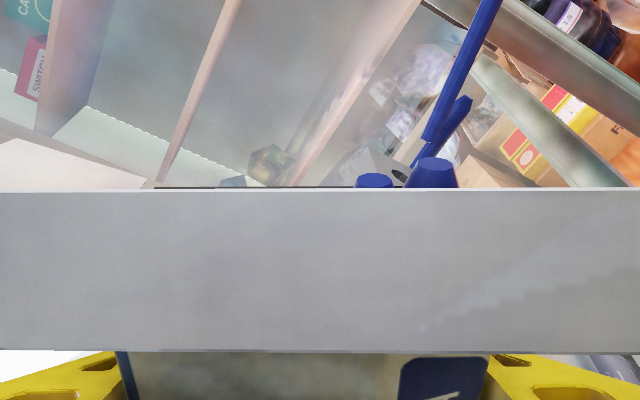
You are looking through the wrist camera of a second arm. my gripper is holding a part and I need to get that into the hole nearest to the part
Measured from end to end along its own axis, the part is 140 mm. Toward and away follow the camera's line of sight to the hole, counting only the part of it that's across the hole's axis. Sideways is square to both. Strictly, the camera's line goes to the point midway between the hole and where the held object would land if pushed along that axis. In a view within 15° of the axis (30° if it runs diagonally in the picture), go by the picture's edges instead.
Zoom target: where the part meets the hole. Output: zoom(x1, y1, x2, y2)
zoom(340, 70, 500, 230)
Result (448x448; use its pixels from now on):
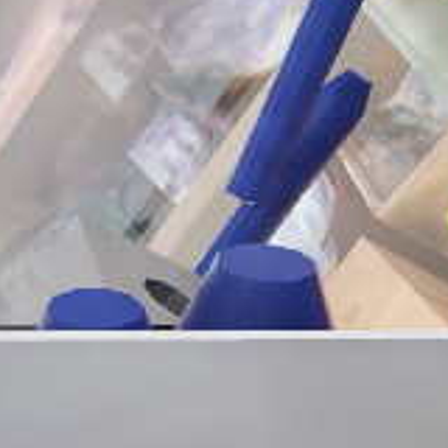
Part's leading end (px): (243, 200)
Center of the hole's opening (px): (174, 300)
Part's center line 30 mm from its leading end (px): (316, 42)
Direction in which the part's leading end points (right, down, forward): [-0.38, 0.91, 0.18]
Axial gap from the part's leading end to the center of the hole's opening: 21.7 mm
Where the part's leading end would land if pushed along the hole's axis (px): (176, 294)
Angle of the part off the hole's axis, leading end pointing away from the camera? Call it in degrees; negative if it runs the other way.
-14
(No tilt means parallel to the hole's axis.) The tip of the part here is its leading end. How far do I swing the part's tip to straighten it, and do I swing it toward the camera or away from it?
14°, away from the camera
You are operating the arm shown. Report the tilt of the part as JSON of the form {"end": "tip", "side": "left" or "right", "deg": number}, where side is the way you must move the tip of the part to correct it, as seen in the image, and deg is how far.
{"end": "tip", "side": "left", "deg": 11}
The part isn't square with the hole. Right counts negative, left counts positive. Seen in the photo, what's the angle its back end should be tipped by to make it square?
-11°
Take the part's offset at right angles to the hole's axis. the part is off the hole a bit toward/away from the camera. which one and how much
away, 3.9 mm
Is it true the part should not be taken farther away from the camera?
Yes
